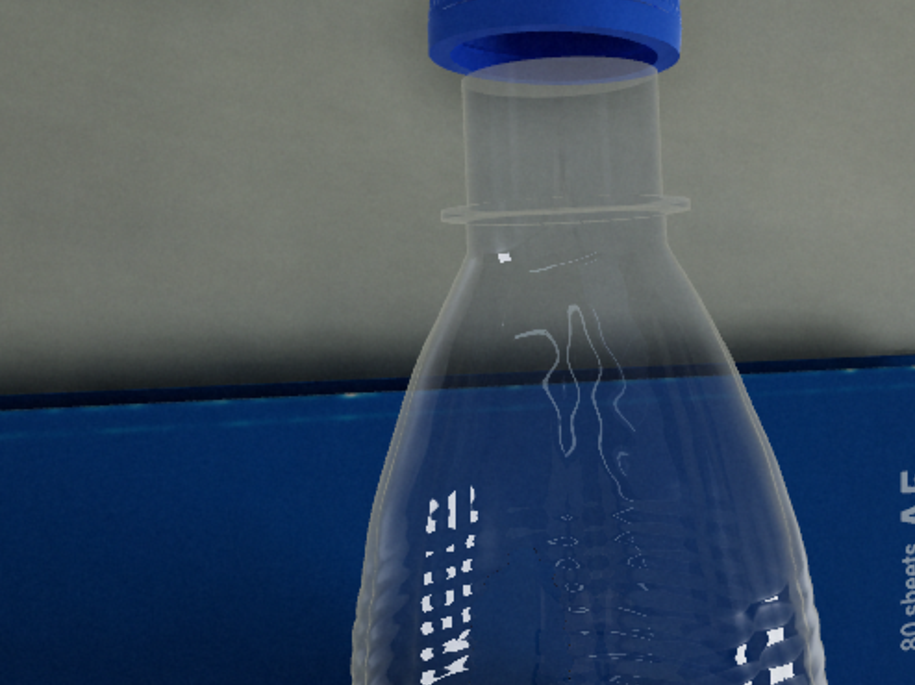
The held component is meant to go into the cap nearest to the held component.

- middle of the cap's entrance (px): x=553, y=58
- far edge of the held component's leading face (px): x=558, y=96
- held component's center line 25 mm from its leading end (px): x=568, y=273
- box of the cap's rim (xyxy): [449, 31, 657, 80]
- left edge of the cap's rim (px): x=449, y=57
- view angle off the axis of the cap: 77°
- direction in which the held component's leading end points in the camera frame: [-0.05, -1.00, -0.03]
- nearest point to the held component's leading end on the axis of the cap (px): x=553, y=74
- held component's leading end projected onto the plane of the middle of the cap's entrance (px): x=559, y=63
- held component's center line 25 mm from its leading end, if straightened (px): x=556, y=273
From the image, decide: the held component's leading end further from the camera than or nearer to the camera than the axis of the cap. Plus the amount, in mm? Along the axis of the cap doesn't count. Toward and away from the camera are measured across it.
2.6 mm further
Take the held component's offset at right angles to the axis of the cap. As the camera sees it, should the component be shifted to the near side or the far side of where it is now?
the near side
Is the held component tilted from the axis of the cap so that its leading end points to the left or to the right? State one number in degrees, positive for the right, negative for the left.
-4
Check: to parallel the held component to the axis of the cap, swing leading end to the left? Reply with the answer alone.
no
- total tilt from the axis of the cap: 4°
